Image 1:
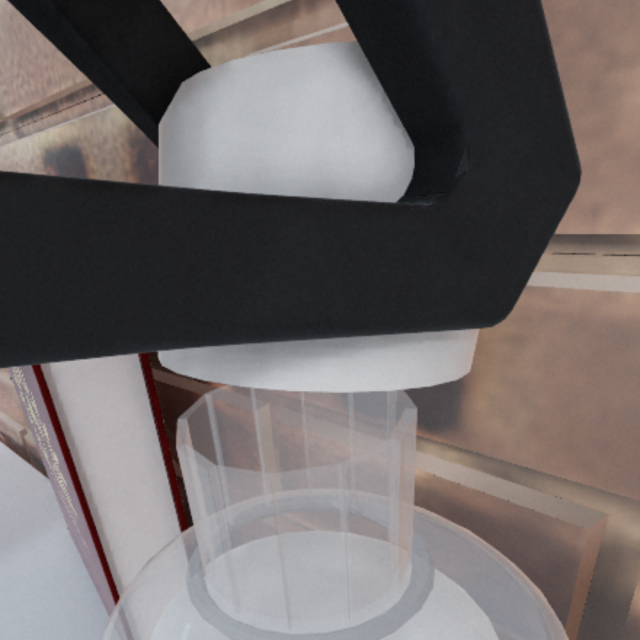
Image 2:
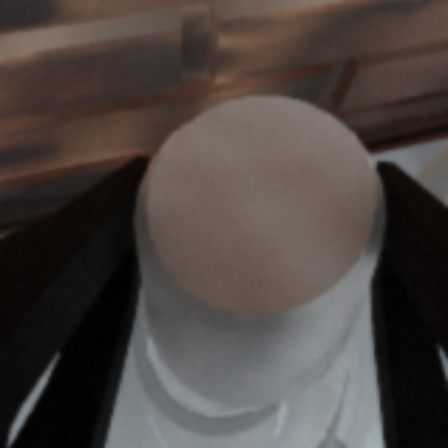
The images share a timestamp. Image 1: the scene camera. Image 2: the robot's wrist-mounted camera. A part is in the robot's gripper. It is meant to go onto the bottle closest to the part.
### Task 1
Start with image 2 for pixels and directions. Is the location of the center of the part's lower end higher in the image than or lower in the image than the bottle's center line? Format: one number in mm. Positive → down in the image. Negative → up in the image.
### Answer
-2
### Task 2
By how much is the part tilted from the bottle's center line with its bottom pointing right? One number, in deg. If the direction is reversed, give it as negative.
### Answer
4
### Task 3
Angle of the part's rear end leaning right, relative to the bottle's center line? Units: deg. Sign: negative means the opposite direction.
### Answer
-4
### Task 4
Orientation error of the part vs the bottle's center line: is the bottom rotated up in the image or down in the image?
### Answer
Down
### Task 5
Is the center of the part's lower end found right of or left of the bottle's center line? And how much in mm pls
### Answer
Right, 2 mm
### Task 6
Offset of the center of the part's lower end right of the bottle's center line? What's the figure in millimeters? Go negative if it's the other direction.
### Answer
2
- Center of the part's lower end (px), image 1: (305, 357)
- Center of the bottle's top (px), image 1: (287, 413)
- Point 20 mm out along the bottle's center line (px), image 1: (272, 265)
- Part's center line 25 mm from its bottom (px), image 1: (325, 131)
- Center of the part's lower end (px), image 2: (254, 282)
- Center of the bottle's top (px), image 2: (237, 304)
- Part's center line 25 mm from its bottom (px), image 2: (260, 209)
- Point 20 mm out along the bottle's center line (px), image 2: (249, 284)
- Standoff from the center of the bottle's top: 8 mm
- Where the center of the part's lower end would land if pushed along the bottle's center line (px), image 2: (249, 291)
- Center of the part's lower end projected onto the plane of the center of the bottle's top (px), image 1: (310, 413)
